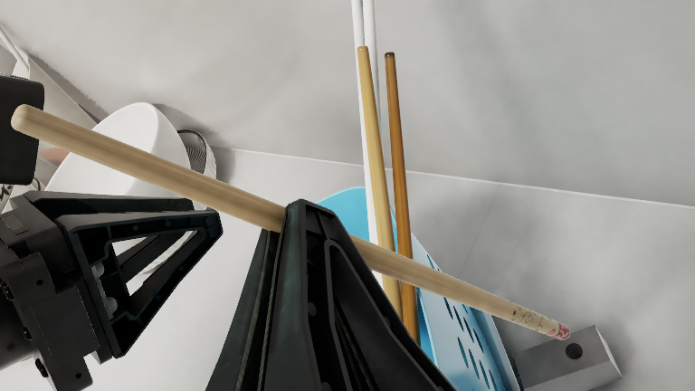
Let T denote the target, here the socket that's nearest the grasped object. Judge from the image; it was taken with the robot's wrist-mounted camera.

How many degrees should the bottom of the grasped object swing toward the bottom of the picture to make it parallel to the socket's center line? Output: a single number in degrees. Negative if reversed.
11
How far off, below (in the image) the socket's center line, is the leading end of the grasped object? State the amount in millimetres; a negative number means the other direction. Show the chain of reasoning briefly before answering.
Bottom at (563, 332), socket at (573, 351)
Gap along the axis ≈ 29.7 mm
Pushed straight in, it lands at (579, 353)
Its miss has a component of 3.8 px toward the bottom of the picture
Scale that way ≈ 1.96 px/mm
Offset = 3.8 / 1.96 = 1.9 mm
Final answer: 1.9
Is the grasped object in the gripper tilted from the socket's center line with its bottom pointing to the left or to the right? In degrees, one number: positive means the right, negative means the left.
7
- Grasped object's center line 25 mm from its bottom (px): (543, 324)
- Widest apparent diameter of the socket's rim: 18 px
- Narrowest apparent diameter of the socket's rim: 16 px
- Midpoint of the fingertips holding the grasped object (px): (296, 222)
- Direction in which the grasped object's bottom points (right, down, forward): [0.63, 0.31, 0.71]
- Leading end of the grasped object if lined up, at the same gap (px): (557, 330)
